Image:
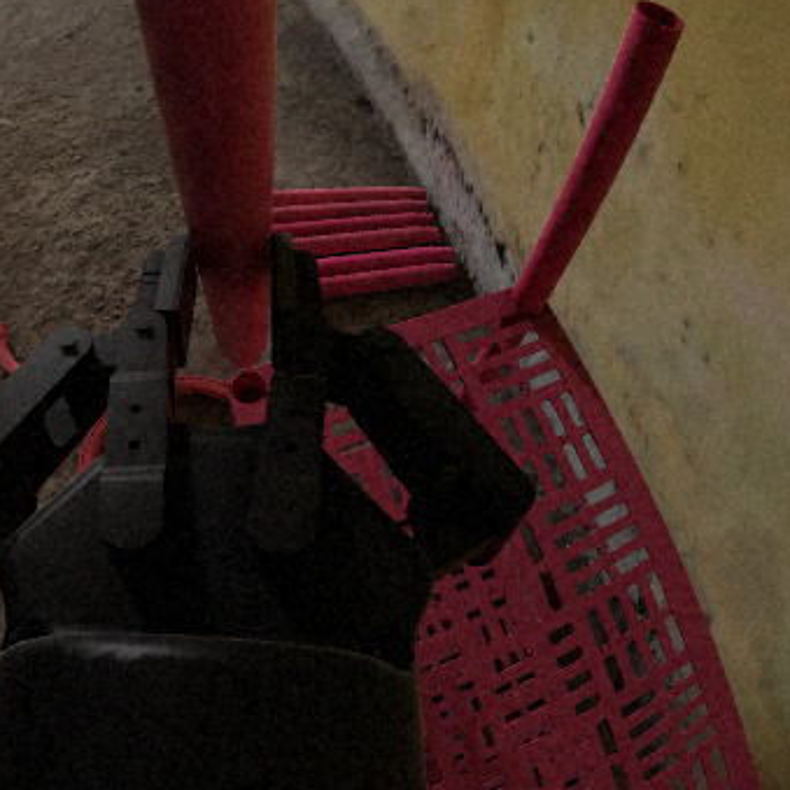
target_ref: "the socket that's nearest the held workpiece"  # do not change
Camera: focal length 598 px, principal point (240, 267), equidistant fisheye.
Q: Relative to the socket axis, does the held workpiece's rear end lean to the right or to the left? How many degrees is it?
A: right, 0.5°
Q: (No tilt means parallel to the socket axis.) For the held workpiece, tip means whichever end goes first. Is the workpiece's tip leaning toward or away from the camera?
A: It's leaning away from the camera.
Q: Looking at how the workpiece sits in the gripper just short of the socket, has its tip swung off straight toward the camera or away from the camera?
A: Its tip has swung 13.1° away from the camera.
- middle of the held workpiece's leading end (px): (243, 351)
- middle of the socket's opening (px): (248, 387)
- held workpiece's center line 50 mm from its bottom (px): (240, 322)
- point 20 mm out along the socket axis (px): (246, 373)
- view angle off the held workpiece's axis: 15.2°
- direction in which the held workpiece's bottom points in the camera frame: [0.03, 0.39, 0.92]
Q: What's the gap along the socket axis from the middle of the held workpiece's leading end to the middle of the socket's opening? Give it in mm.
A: Can't tell exactly at this size: probably 44 to 81 mm. A closer look would settle it.
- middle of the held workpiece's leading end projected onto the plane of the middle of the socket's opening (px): (249, 395)
